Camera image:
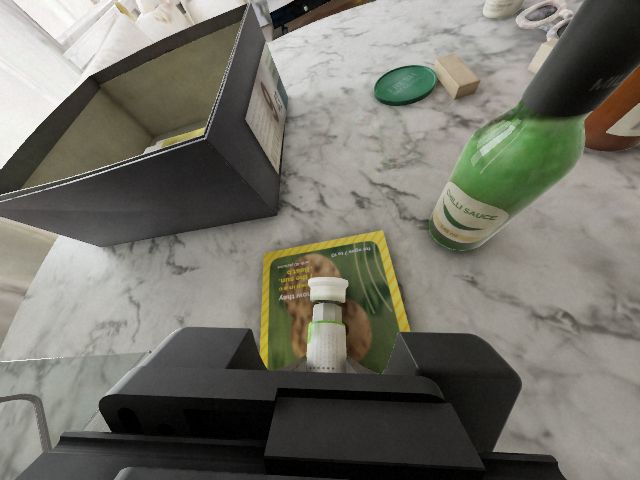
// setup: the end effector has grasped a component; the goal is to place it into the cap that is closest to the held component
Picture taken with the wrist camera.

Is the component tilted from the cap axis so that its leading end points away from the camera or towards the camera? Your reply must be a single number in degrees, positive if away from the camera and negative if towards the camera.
16
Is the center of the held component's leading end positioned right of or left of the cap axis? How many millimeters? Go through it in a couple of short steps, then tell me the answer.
Leading end at [327, 307], cap at [327, 301]
Gap along the axis ≈ 4.6 mm
Pushed straight in, it lands at [327, 302]
Its miss has a component of 0.3 px left
Scale that way ≈ 1.2 px/mm
Offset = 0.3 / 1.2 = 0.2 mm
Final answer: 0.2 mm left
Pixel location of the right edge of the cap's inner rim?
[343, 302]
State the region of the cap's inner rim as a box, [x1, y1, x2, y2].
[312, 300, 342, 303]
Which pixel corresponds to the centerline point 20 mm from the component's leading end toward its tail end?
[326, 334]
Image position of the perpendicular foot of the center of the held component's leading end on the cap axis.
[327, 307]
